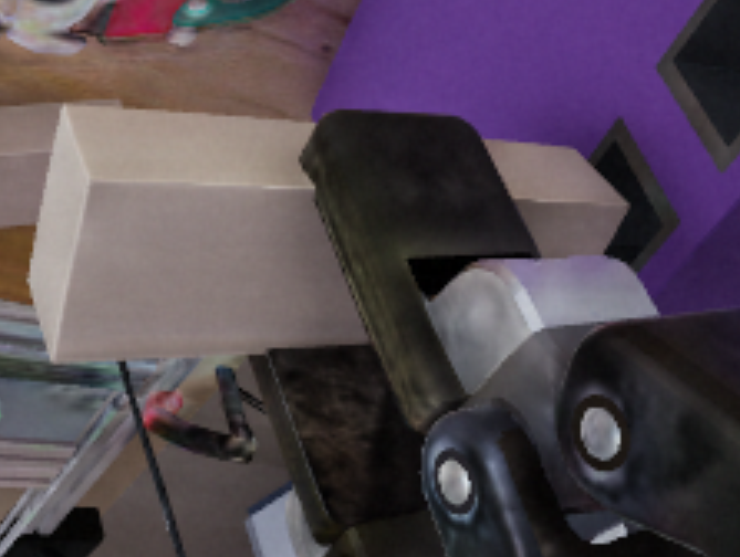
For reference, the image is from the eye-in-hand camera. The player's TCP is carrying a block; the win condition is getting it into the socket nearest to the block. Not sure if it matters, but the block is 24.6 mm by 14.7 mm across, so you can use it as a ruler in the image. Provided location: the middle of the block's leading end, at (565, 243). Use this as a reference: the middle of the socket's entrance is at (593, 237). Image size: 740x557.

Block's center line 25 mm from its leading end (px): (427, 240)
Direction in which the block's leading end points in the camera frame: [0.76, -0.01, 0.66]
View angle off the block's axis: 46.9 degrees
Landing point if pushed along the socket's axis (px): (601, 242)
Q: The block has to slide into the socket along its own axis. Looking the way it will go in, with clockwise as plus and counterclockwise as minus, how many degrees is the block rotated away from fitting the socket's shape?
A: -13.8°
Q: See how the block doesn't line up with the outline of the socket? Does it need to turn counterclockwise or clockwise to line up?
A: clockwise
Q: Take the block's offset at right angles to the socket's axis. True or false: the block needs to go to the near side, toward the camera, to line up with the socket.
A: False
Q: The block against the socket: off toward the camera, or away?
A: toward the camera
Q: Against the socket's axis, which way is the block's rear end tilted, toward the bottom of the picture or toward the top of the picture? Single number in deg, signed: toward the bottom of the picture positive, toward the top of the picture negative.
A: -1.5
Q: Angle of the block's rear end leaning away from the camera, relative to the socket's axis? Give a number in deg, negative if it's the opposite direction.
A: -5.8
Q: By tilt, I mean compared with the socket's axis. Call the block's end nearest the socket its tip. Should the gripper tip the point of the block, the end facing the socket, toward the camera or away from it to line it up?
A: Toward the camera
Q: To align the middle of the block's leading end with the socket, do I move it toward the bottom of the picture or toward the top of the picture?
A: Up
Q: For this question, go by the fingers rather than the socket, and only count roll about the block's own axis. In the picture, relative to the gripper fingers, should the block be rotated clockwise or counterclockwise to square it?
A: It should be rotated clockwise.
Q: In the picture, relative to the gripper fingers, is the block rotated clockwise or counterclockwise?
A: It's rotated counterclockwise.
